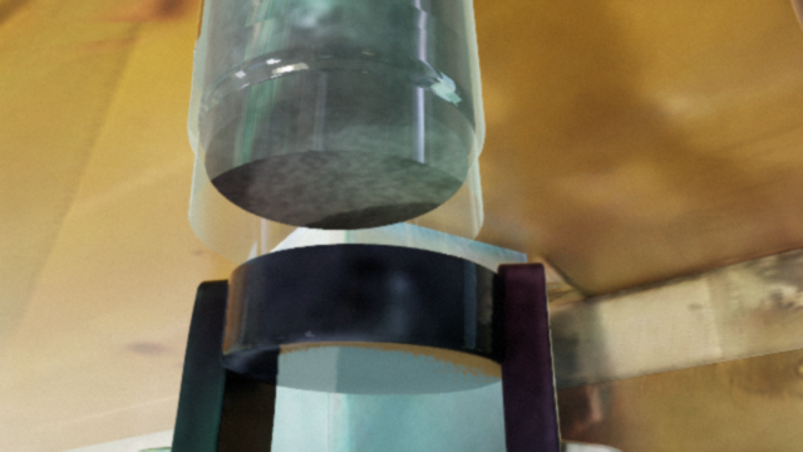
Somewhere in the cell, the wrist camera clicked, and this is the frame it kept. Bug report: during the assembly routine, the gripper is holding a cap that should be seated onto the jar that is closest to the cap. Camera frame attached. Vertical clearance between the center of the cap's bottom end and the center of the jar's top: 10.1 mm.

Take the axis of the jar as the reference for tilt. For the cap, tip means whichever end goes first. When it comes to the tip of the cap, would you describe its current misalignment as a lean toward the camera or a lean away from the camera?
Toward
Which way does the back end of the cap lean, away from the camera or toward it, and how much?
Away from the camera, 4 degrees.
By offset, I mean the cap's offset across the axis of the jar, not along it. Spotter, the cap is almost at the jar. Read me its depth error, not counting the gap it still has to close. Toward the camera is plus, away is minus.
-20.3 mm
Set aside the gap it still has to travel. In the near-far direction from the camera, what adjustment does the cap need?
Move it nearer the camera.
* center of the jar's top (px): (338, 174)
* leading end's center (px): (370, 292)
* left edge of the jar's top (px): (205, 174)
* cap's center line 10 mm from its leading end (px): (367, 353)
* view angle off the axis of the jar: 60 deg
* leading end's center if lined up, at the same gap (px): (338, 239)
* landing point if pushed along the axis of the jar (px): (369, 235)
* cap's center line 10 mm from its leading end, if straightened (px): (371, 352)
